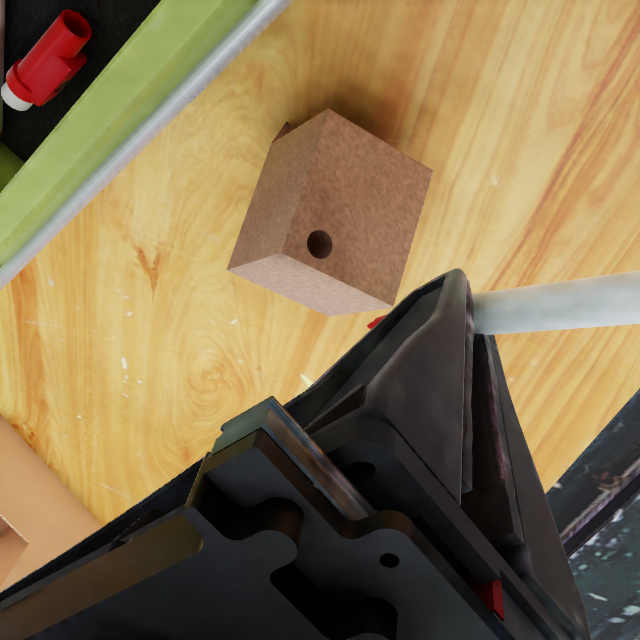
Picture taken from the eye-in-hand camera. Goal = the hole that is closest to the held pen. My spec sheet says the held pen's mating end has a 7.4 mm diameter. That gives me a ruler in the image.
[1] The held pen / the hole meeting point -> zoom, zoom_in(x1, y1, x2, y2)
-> zoom_in(200, 190, 480, 470)
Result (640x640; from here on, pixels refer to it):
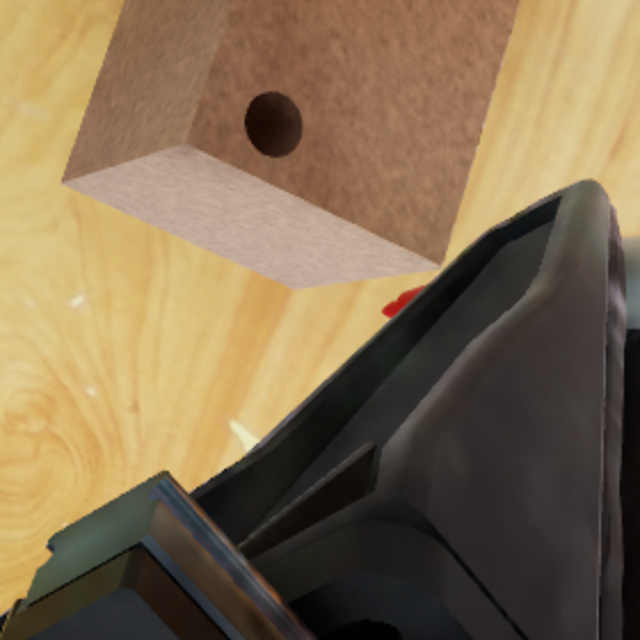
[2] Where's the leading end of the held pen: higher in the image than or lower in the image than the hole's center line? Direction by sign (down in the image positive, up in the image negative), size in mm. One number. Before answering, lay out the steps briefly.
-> Leading end at (385, 311), hole at (274, 124)
Gap along the axis ≈ 8.6 mm
Pushed straight in, it lands at (348, 315)
Its miss has a component of 201.8 px down in the image
Scale that way ≈ 8.11 px/mm
Offset = 201.8 / 8.11 = 24.9 mm
=> 24.9
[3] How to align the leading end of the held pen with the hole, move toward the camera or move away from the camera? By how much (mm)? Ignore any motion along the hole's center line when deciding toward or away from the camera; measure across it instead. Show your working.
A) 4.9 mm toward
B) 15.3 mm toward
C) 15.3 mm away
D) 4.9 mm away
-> Leading end at (385, 311), hole at (274, 124)
Gap along the axis ≈ 8.6 mm
Pushed straight in, it lands at (348, 315)
Its miss has a component of 34.5 px away from the camera
Scale that way ≈ 6.97 px/mm
Offset = 34.5 / 6.97 = 4.9 mm
=> A
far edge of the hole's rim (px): (302, 119)
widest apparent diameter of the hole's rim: 67 px
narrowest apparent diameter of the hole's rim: 57 px
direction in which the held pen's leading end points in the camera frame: [-0.54, 0.07, 0.84]
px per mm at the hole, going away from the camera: 7.1
